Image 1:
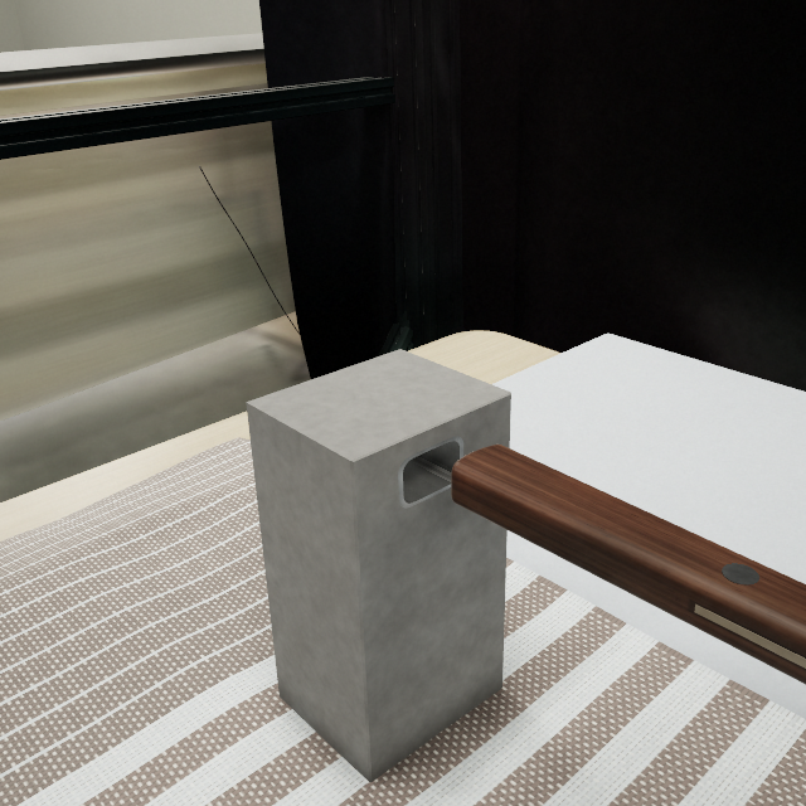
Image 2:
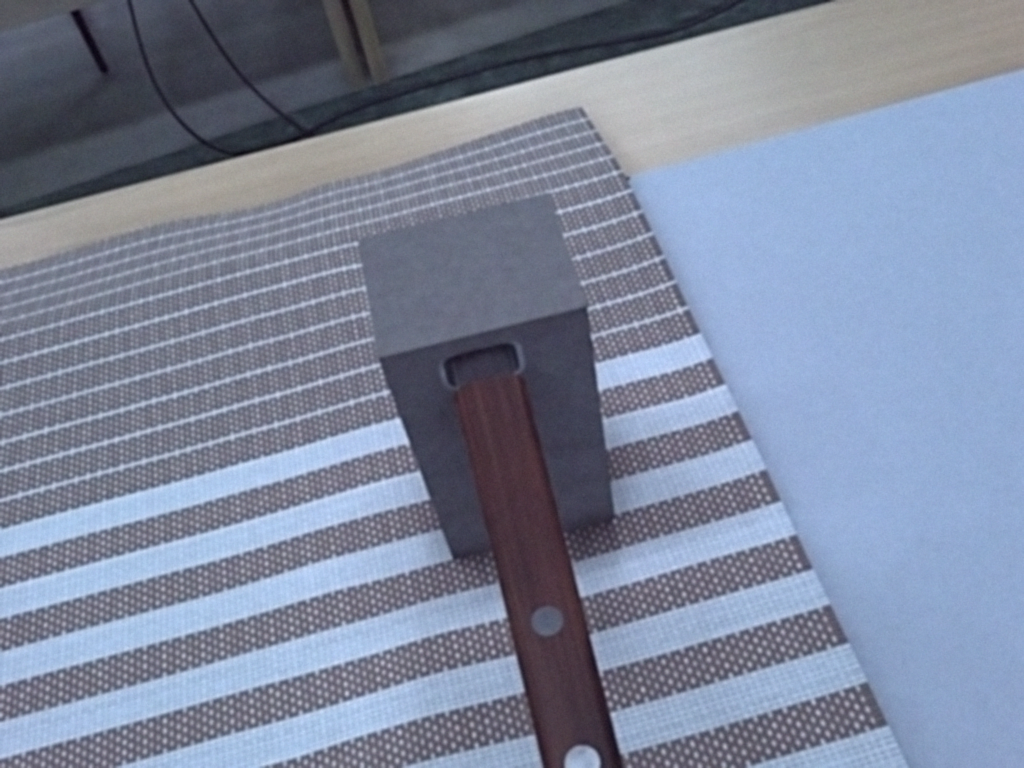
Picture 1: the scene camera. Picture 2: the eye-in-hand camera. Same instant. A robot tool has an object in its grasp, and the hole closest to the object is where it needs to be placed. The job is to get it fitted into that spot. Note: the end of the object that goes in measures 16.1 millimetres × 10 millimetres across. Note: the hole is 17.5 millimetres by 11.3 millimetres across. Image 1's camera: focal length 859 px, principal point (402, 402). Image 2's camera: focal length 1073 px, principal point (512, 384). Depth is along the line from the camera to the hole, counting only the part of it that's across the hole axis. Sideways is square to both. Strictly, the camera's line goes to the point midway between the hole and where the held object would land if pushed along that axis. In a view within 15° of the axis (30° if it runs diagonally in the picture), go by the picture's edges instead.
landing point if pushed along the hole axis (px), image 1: (433, 451)
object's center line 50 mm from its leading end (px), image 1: (676, 570)
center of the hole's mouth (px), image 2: (481, 365)
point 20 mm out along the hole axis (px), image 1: (497, 505)
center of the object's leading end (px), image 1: (470, 469)

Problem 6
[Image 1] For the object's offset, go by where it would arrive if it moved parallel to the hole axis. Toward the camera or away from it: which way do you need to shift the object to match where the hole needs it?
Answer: Away

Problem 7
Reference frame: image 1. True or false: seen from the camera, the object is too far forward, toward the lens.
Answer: True
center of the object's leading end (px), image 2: (489, 388)
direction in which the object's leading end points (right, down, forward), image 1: [-0.66, -0.30, 0.69]

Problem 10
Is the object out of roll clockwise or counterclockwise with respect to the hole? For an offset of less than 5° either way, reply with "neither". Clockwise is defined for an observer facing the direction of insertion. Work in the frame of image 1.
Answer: neither

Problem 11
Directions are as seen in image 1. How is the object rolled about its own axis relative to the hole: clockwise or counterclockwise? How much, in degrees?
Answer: clockwise, 1°

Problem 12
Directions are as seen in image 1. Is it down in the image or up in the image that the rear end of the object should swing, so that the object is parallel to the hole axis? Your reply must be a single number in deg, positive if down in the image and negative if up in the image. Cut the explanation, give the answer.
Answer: 0
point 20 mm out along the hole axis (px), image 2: (497, 431)
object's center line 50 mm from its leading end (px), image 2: (537, 581)
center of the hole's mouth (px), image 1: (432, 471)
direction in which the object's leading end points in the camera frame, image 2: [-0.20, -0.74, 0.64]

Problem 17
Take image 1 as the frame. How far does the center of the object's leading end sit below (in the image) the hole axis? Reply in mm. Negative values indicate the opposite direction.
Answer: -4.2

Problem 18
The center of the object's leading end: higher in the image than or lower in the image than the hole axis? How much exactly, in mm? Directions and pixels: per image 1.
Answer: higher, 4.2 mm
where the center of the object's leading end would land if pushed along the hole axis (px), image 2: (480, 350)
